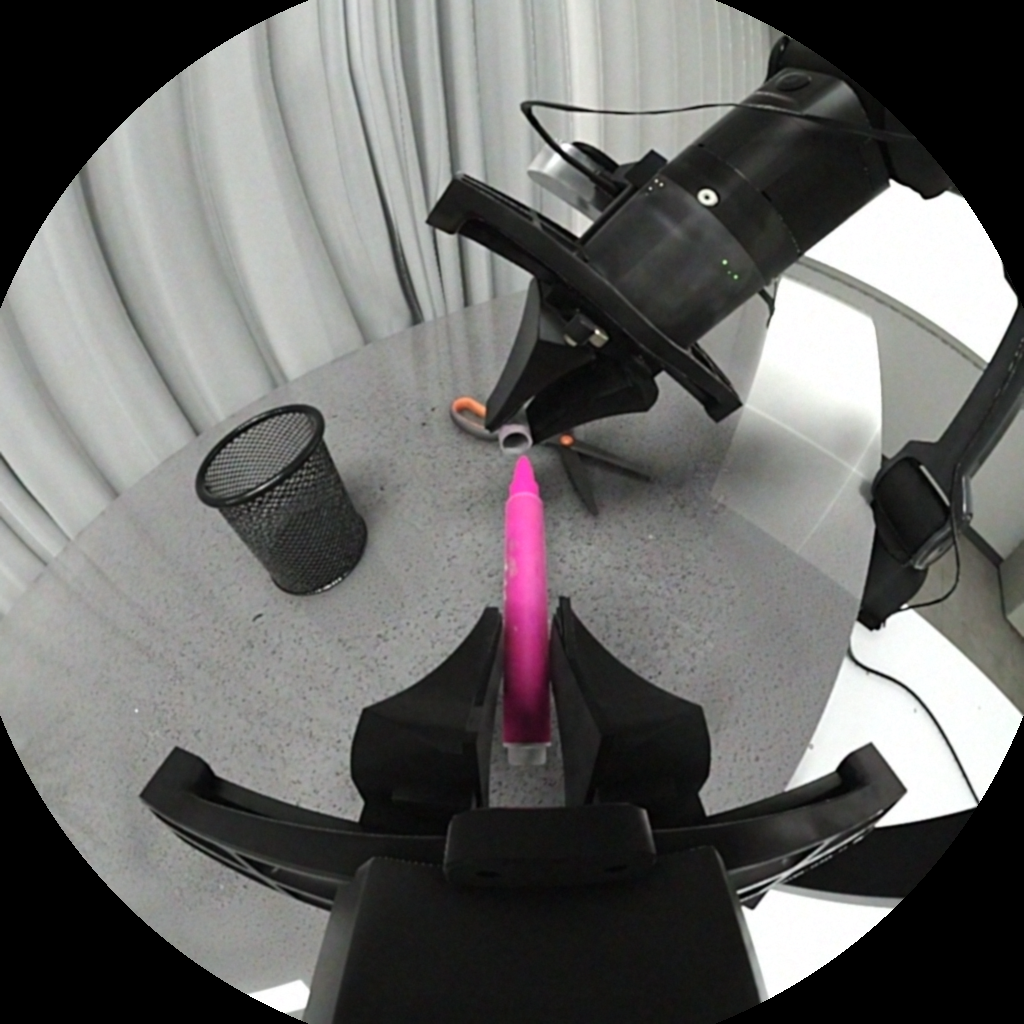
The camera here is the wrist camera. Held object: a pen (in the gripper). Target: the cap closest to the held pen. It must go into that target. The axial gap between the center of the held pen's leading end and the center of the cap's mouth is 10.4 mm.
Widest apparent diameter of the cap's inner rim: 27 px
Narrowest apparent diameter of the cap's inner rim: 20 px

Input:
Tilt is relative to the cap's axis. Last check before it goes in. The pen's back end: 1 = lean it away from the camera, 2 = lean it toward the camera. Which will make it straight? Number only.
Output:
2
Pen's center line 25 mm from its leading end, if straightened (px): [531, 499]
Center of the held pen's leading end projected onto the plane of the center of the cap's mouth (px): [520, 442]
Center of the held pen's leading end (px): [523, 457]
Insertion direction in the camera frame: [-0.11, -0.77, 0.63]

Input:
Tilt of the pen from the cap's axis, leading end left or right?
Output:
Right
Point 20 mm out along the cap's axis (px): [521, 472]

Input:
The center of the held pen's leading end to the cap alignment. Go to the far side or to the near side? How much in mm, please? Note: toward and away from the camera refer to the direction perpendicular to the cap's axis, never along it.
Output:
0.4 mm to the near side
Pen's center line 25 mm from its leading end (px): [524, 503]
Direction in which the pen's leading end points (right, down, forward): [0.00, -0.83, 0.56]
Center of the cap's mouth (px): [515, 442]
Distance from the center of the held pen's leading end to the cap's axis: 2.2 mm
